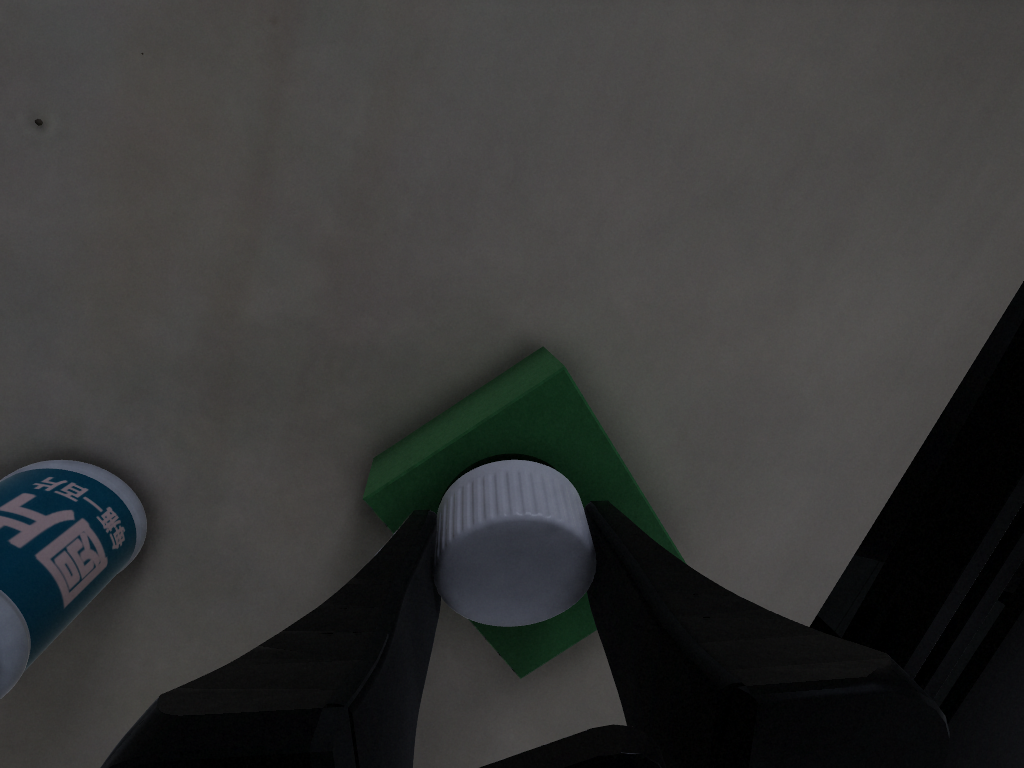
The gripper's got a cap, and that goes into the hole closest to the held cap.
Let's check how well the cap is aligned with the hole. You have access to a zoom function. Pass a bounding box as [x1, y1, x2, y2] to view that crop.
[370, 340, 630, 600]
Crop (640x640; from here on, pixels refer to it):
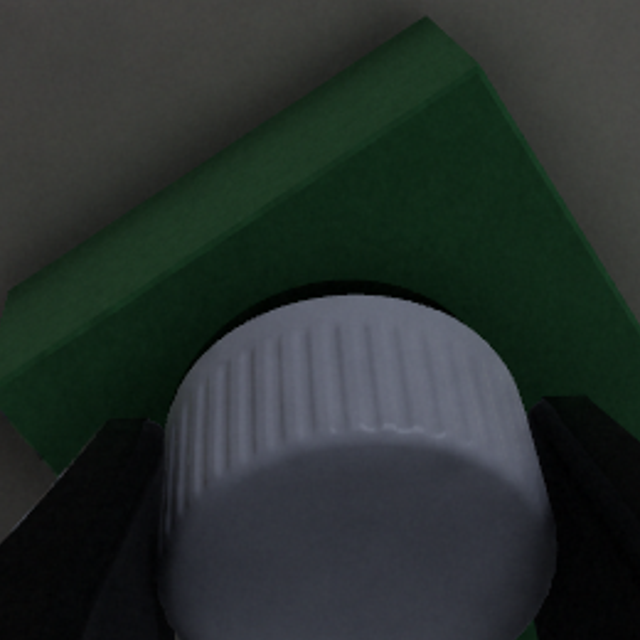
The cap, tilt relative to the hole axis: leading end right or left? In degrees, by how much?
Right, 7°
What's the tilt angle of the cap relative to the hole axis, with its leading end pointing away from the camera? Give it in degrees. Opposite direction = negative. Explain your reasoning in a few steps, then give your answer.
Leading end at [344, 434]
10 mm back along its center line: [353, 511]
If it were straight, that would be at [361, 492]
The difference has a component of 18.1 px away from the camera
At about 9.2 px/mm, that's 18.1 / 9.2 = 2.0 mm
Its tail end leans asin(2.0 / 10) = 12° that way, so its leading end points toward the camera
Answer: -12
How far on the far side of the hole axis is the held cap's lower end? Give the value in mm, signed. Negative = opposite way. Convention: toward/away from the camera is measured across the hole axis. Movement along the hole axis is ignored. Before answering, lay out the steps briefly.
Leading end at [344, 434], hole at [337, 437]
Gap along the axis ≈ 9.8 mm
Pushed straight in, it lands at [330, 385]
Its miss has a component of 51.7 px toward the camera
Scale that way ≈ 8.04 px/mm
Offset = 51.7 / 8.04 = 6.4 mm
Answer: -6.4
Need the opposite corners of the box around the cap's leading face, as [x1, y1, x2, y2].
[165, 292, 521, 557]
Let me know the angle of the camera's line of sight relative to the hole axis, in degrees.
33°
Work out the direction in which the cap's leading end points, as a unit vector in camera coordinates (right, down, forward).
[-0.08, -0.48, 0.87]
